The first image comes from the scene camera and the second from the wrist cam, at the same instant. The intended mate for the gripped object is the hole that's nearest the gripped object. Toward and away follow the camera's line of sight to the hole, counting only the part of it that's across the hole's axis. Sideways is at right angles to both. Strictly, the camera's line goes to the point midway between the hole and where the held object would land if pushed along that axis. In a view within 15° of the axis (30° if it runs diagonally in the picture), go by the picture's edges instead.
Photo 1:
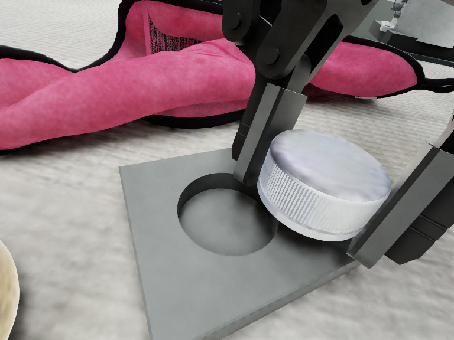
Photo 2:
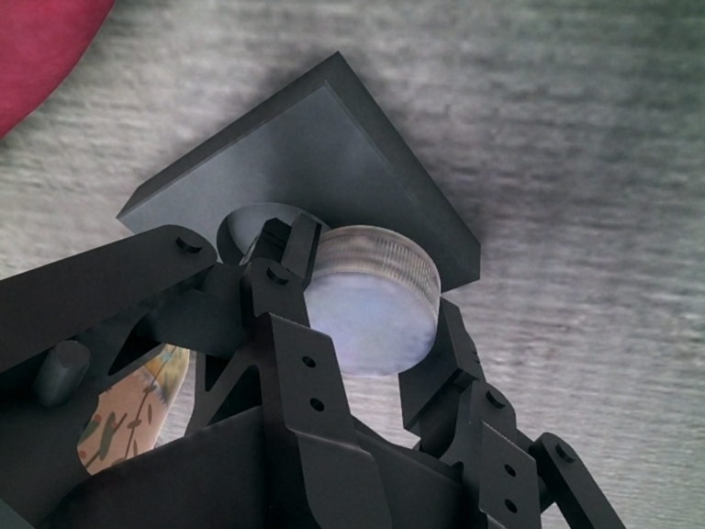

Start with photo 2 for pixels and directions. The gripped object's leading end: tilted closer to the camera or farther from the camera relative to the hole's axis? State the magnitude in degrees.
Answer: farther, 4°

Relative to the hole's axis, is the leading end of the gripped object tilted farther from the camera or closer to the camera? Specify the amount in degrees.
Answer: farther, 4°

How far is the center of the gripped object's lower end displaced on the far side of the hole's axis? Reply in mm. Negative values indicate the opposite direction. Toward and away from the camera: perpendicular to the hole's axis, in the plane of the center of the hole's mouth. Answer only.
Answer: -11.9

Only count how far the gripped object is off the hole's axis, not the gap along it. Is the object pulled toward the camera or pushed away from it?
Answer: pulled

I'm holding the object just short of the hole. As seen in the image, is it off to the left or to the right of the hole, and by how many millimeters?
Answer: To the right, 26.0 mm

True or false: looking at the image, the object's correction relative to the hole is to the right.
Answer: False
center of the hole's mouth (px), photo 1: (229, 207)
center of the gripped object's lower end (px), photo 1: (308, 195)
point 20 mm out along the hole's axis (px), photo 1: (237, 171)
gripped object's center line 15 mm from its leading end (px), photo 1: (326, 164)
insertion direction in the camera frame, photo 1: [-0.14, 0.73, 0.66]
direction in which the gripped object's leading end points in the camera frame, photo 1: [-0.16, 0.77, 0.62]
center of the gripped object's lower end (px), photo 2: (367, 283)
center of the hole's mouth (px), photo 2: (281, 256)
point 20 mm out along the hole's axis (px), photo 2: (263, 304)
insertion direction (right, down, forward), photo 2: [0.17, -0.68, 0.71]
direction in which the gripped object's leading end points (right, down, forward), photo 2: [0.15, -0.64, 0.75]
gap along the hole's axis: 12.0 mm
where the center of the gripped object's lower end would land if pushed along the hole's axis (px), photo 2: (373, 253)
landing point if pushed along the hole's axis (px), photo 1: (298, 214)
